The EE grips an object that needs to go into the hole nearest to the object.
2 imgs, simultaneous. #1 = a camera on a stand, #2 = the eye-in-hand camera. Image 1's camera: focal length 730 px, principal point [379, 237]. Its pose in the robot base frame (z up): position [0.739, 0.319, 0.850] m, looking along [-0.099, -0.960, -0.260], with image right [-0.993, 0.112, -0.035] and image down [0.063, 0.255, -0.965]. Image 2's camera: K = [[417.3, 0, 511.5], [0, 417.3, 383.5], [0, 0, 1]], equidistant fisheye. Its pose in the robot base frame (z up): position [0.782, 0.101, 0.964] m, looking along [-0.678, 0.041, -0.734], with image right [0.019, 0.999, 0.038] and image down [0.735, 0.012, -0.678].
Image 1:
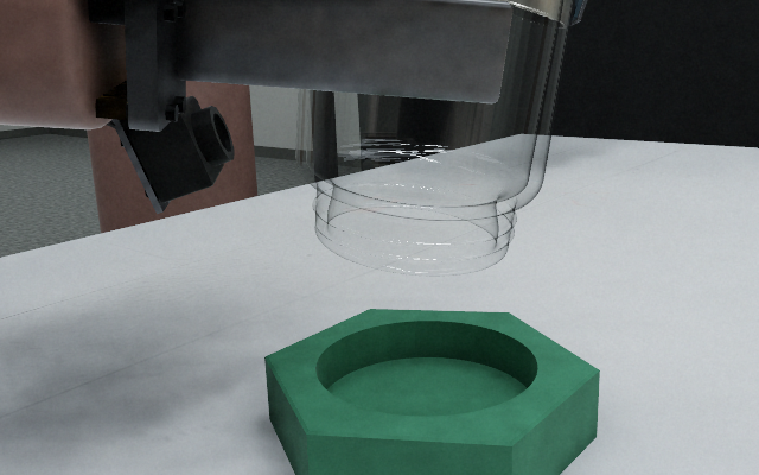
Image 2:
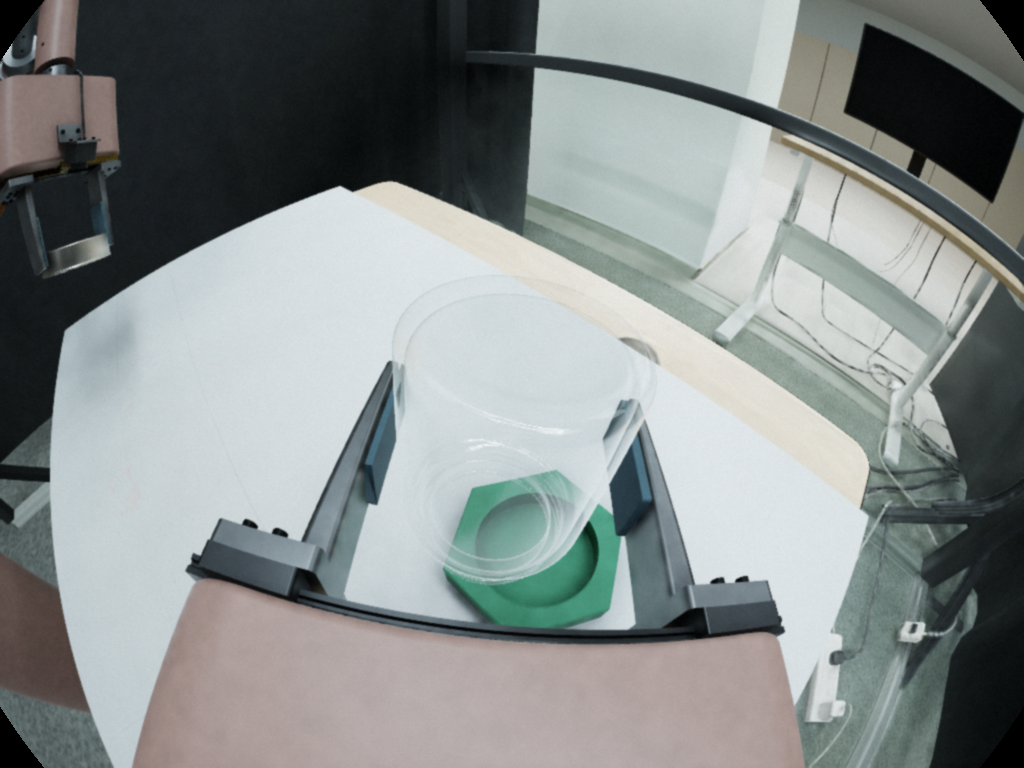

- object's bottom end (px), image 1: [410, 237]
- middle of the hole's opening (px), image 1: [425, 361]
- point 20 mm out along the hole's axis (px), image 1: [424, 297]
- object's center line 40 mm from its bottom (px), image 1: [425, 112]
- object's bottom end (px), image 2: [488, 523]
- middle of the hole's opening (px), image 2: [537, 547]
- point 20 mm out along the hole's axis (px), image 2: [541, 532]
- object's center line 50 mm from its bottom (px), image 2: [504, 454]
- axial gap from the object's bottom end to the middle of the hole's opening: 31.2 mm
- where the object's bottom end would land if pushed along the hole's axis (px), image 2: [488, 547]
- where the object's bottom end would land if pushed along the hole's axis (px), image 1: [413, 329]

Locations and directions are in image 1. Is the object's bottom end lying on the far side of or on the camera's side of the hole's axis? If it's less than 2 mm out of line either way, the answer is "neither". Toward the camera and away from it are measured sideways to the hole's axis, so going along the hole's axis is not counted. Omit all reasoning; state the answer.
far side

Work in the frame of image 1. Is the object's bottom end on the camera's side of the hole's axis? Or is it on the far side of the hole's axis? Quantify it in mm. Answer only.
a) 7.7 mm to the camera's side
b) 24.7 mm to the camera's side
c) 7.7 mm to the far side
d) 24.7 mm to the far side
d

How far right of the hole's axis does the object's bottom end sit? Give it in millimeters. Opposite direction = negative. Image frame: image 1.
-3.7

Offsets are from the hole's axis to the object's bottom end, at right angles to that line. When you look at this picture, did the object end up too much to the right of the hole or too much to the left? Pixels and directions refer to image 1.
left

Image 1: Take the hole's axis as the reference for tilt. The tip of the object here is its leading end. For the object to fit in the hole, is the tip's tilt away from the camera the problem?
Yes

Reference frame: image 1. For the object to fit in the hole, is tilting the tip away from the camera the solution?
No

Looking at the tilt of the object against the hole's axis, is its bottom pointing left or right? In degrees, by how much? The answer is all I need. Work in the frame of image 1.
left, 7°

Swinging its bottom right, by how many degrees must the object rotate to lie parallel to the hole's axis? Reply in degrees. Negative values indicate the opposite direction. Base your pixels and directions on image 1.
7

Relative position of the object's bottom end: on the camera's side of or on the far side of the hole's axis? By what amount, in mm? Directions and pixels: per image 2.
camera's side, 3.0 mm

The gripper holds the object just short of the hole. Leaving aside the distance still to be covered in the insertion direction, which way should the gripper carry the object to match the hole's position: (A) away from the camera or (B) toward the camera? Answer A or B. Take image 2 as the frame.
A
